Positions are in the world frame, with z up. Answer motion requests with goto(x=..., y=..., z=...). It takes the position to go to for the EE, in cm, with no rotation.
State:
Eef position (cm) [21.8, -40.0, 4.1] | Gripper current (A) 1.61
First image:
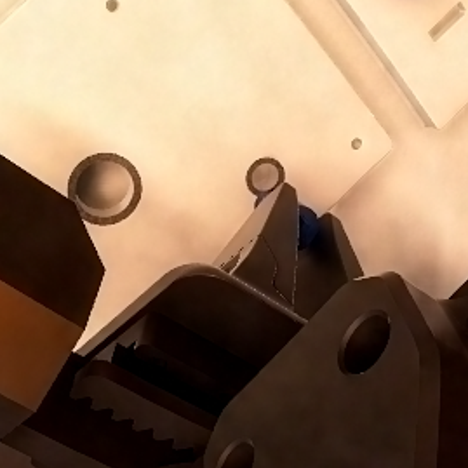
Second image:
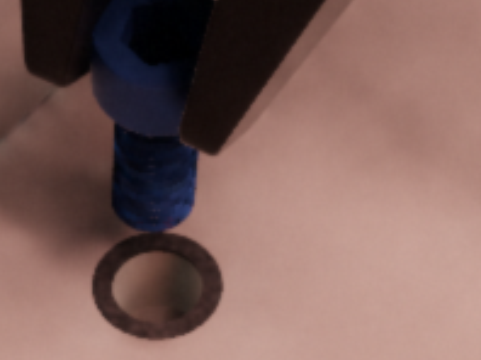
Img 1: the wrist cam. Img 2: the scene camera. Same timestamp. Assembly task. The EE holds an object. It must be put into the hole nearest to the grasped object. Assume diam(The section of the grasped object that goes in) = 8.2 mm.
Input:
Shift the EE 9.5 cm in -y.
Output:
goto(x=21.8, y=-49.5, z=4.1)
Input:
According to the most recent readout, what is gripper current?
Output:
1.61 A
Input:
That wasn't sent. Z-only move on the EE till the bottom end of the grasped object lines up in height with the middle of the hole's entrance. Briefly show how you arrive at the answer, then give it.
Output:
Now at [21.8, -40.0, 4.1]
Move by [0.0, 0.0, -0.4]
x: 21.8 + 0.0 = 21.8
y: -40.0 + 0.0 = -40.0
z: 4.1 - 0.4 = 3.7
So: goto(x=21.8, y=-40.0, z=3.7)
